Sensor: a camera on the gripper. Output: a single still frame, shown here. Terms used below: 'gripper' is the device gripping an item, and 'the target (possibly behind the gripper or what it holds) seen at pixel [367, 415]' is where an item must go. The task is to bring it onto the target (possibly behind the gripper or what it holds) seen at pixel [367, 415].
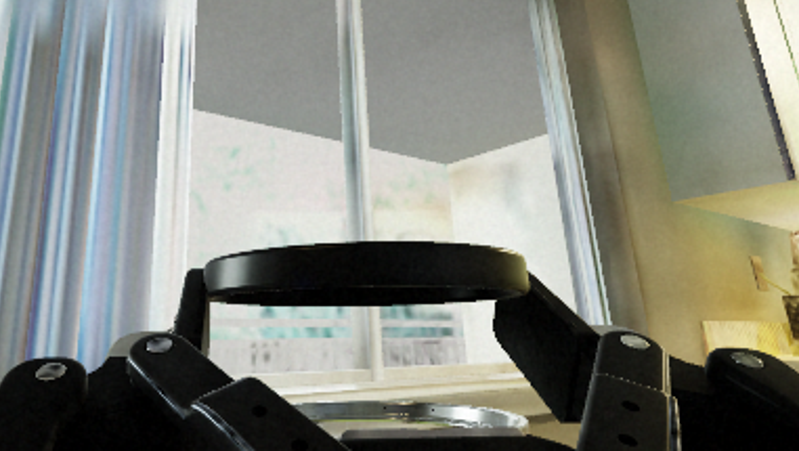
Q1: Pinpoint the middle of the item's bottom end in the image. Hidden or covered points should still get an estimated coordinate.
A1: [361, 299]
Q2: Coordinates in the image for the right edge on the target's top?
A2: [524, 416]
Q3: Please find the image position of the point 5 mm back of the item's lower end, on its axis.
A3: [360, 279]
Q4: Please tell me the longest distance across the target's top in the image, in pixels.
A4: 313
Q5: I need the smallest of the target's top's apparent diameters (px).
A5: 39
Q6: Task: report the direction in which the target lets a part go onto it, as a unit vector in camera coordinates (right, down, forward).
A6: [0.01, 0.95, -0.31]
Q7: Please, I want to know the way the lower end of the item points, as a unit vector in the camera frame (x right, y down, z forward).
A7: [0.01, 0.95, -0.31]
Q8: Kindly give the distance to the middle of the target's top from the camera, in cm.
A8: 16.5 cm
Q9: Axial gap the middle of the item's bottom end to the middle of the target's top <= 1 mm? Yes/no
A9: No
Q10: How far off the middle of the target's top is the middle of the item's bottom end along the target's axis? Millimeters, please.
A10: 28 mm
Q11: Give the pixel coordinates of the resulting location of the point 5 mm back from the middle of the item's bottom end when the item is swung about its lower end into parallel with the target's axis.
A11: [360, 279]
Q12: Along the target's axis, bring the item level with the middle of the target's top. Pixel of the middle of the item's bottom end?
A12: [367, 418]
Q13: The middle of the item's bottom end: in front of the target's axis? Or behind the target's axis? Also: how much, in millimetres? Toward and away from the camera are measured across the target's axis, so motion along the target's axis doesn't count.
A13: Hard to tell from this view: somewhere between 19 mm in front and 1 mm in front. A closer look or another angle would help.
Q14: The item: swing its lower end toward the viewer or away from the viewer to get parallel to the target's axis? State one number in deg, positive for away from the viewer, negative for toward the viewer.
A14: 0
